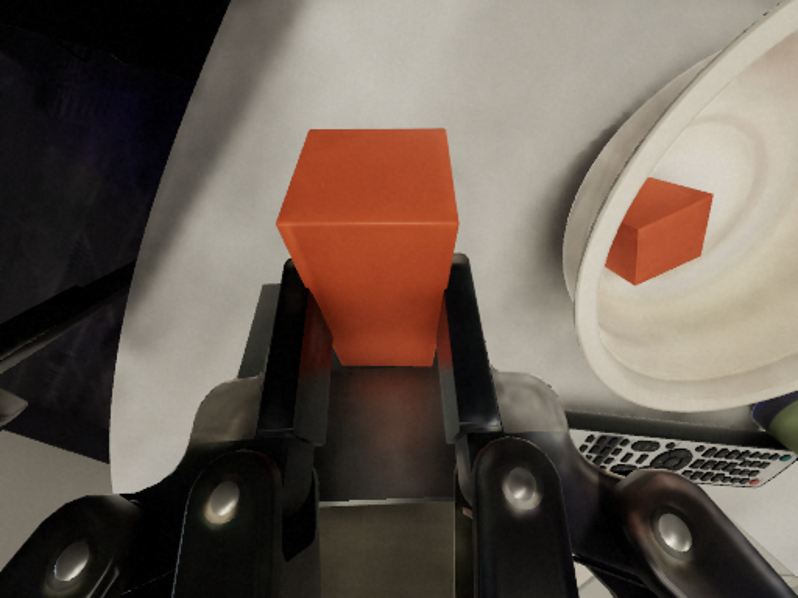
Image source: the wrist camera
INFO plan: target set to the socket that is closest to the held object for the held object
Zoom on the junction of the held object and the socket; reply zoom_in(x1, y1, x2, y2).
zoom_in(230, 80, 540, 390)
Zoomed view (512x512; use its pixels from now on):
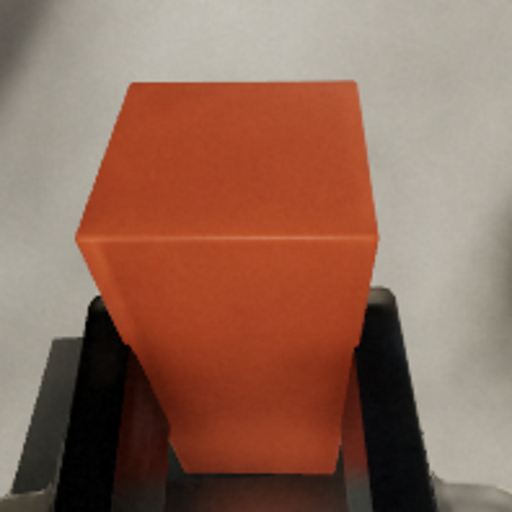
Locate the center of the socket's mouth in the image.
(201, 411)
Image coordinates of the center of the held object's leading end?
(261, 407)
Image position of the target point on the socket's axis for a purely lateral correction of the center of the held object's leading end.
(200, 407)
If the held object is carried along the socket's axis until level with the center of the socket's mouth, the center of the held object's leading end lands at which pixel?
(262, 411)
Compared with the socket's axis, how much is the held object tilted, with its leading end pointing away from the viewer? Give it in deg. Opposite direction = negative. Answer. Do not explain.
0
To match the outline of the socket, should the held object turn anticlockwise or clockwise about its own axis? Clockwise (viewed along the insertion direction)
Anticlockwise
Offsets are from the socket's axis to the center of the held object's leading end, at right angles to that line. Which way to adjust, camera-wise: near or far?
Far.
